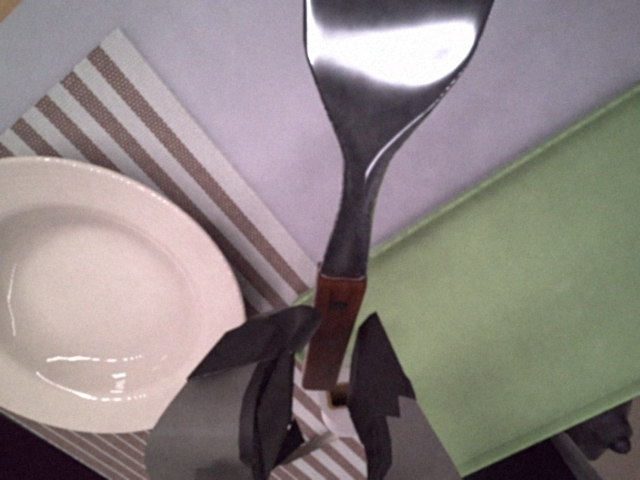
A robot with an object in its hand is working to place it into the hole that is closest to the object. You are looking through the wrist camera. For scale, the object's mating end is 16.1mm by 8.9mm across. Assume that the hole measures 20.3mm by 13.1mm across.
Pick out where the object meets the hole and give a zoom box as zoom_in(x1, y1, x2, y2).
zoom_in(230, 270, 410, 450)
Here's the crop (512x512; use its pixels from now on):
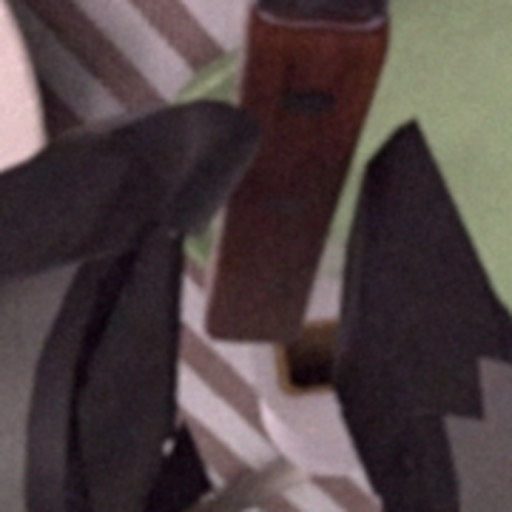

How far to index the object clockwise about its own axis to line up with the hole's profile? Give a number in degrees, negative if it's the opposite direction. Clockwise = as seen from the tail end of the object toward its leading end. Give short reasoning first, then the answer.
Across its leading end, its midline runs from [210, 318] to [291, 321]
Matched to the hole, that would run from [210, 322] to [291, 316]
So it's rolled about 6° clockwise
Final answer: -6

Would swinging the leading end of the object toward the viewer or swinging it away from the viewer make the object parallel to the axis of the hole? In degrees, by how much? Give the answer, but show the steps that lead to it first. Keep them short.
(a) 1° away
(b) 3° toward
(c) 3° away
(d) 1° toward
If it were straight, the object would be seen about 19° from end-on
It's seen about 16° from end-on
Its tail end leans 19 - 16 = 3° toward the viewer, so its leading end points away from the viewer
Final answer: b

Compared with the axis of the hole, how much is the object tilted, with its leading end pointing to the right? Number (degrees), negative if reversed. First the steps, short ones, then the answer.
Leading end at [251, 319]
50 mm back along its center line: [275, 204]
If it were straight, that would be at [224, 187]
The difference has a component of 49.4 px to the right
At about 7.81 px/mm, that's 49.4 / 7.81 = 6.3 mm
Its tail end leans asin(6.3 / 50) = 7° that way, so its leading end points to the left
Final answer: -7

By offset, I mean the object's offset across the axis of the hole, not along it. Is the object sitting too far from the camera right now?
No
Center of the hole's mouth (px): [329, 355]
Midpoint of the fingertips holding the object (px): [289, 156]
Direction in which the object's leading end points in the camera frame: [-0.07, 0.61, 0.79]
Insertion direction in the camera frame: [0.06, 0.64, 0.76]
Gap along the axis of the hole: 69.7 mm
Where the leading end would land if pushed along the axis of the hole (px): [272, 427]
